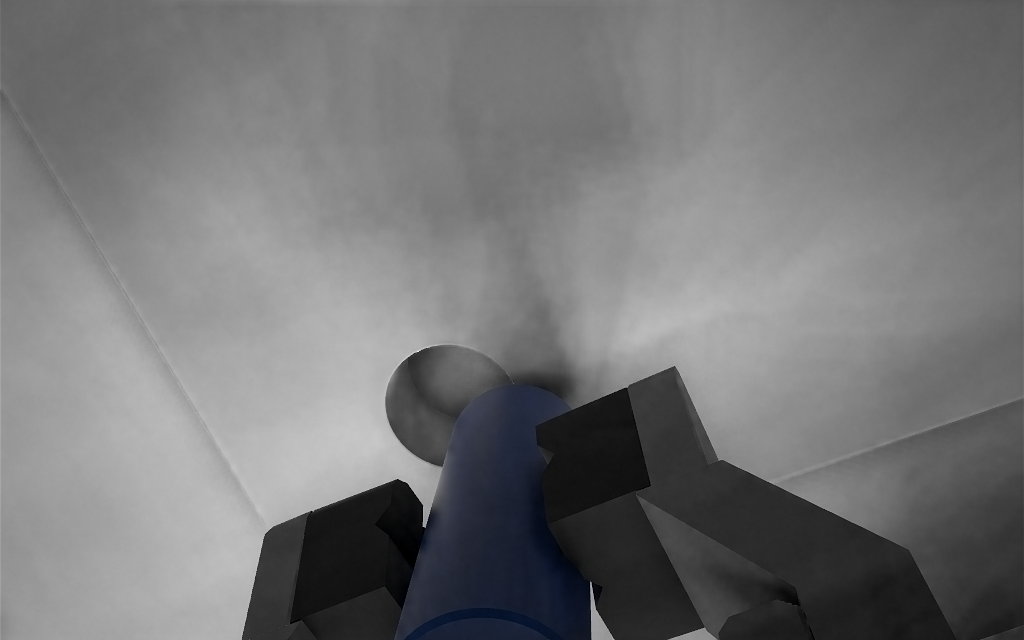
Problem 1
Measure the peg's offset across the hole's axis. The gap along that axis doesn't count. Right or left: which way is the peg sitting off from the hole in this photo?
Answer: right

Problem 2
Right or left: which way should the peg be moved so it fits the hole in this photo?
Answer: left

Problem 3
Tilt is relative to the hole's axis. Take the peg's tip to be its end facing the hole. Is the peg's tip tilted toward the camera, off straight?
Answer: No.

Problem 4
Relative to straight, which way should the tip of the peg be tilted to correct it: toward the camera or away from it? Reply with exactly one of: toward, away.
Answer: toward

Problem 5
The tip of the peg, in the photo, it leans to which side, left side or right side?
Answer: left

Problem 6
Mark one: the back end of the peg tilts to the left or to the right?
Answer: right
